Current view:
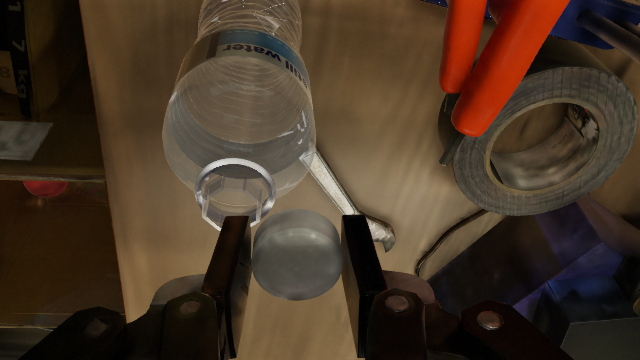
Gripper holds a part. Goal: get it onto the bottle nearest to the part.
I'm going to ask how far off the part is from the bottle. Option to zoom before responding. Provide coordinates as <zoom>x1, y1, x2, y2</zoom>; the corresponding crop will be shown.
<zoom>190, 40, 510, 360</zoom>
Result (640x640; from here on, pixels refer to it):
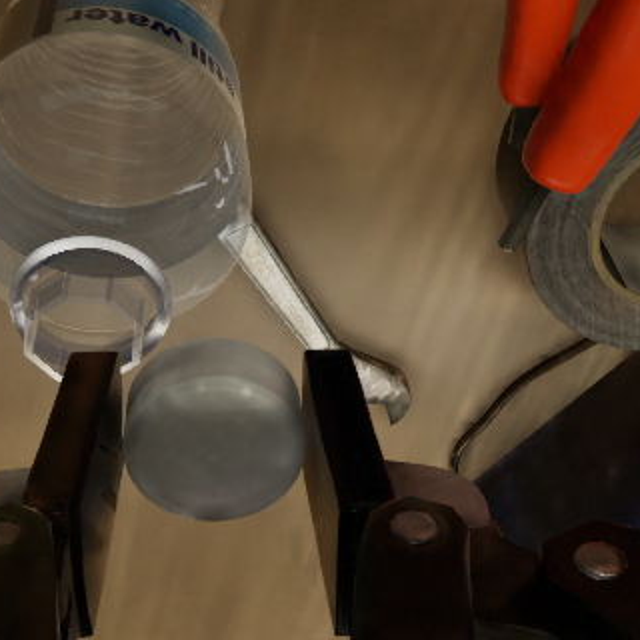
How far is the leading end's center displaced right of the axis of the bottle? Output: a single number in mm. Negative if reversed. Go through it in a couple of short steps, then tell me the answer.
Leading end at [214, 410], bottle at [83, 342]
Gap along the axis ≈ 25.8 mm
Pushed straight on, it lands at [211, 300]
Its miss has a component of 126.1 px right
Scale that way ≈ 5.83 px/mm
Offset = 126.1 / 5.83 = 21.6 mm
Answer: 21.6
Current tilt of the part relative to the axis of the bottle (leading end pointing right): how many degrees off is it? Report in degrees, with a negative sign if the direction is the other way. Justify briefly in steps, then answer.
Leading end at [214, 410]
10 mm back along its center line: [213, 454]
If it were straight, that would be at [215, 460]
The difference has a component of 1.8 px left
At about 7.01 px/mm, that's 1.8 / 7.01 = 0.3 mm
Its back end leans asin(0.3 / 10) = 2° that way, so its leading end points right
Answer: 2
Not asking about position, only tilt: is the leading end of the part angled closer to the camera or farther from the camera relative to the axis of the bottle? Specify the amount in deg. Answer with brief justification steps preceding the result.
Leading end at [214, 410]
10 mm back along its center line: [213, 454]
If it were straight, that would be at [215, 460]
The difference has a component of 5.5 px closer to the camera
At about 4.74 px/mm, that's 5.5 / 4.74 = 1.2 mm
Its back end leans asin(1.2 / 10) = 7° that way, so its leading end points farther from the camera
Answer: 7° farther
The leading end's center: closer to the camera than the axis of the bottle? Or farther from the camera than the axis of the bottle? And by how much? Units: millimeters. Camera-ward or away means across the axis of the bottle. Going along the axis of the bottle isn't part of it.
11.1 mm closer
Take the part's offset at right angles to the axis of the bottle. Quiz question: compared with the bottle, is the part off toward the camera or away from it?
Toward it
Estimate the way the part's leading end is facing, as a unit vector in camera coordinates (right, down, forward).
[-0.04, -0.53, 0.85]
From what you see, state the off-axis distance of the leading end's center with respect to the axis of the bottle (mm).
24.3
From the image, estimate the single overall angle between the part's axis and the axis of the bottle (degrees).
7
